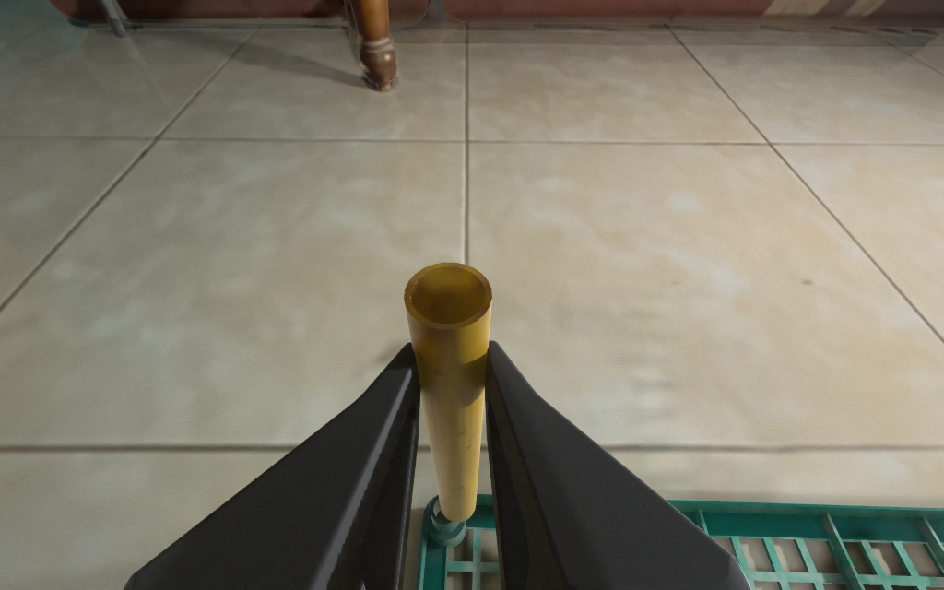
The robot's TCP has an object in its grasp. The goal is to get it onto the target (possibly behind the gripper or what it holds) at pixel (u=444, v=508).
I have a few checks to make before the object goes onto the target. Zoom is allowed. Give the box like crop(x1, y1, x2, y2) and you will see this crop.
crop(410, 430, 520, 540)
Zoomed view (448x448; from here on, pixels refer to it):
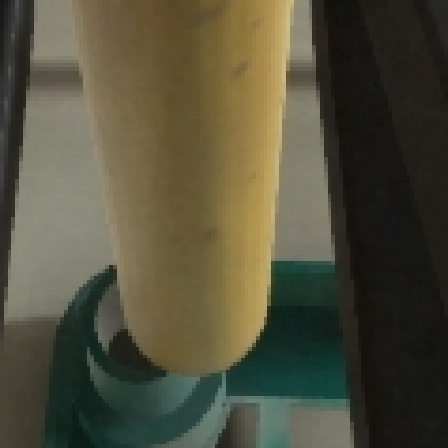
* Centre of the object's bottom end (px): (195, 296)
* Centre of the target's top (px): (139, 319)
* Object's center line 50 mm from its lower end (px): (190, 181)
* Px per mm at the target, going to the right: 7.4
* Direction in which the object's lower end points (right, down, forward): [-0.01, 0.64, 0.76]
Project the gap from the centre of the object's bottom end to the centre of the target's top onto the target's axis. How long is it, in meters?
Hard to tell from nearly end-on: probably 0.000 to 0.010 m. A side view would help.
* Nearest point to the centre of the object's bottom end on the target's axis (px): (139, 315)
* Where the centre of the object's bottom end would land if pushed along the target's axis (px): (195, 301)
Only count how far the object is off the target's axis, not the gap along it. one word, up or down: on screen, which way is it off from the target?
up
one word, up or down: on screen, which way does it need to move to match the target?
down
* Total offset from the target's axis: 0.008 m
